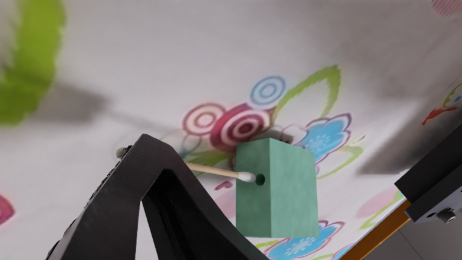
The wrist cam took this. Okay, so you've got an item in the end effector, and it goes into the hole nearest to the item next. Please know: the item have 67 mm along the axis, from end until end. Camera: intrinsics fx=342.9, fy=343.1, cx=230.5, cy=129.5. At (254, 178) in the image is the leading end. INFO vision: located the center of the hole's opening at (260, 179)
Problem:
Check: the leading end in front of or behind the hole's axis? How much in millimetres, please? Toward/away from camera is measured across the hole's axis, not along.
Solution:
behind, 3 mm

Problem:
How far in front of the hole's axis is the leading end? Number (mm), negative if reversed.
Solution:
-3

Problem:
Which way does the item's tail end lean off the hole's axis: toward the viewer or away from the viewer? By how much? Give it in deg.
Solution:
toward, 1 degree
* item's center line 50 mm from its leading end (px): (161, 160)
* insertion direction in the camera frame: [0.67, 0.21, 0.71]
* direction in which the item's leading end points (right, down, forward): [0.66, 0.22, 0.72]
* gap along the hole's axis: 0 mm
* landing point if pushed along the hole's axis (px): (255, 178)
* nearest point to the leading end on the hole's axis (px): (259, 179)
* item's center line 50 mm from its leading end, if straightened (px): (160, 161)
